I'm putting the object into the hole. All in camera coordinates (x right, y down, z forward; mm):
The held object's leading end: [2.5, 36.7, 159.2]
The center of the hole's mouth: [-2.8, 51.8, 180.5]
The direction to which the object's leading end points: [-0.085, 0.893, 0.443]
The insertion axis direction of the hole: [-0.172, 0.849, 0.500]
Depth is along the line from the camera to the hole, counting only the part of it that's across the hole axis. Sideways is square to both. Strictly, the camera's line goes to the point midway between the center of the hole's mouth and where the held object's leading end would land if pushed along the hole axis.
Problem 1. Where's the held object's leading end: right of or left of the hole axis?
right

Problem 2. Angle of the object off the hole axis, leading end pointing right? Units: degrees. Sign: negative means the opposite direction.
5.6

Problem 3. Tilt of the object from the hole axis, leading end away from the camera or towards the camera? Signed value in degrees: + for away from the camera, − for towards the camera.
-3.3

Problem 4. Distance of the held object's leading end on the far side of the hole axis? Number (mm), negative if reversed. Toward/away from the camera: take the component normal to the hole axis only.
-10.3
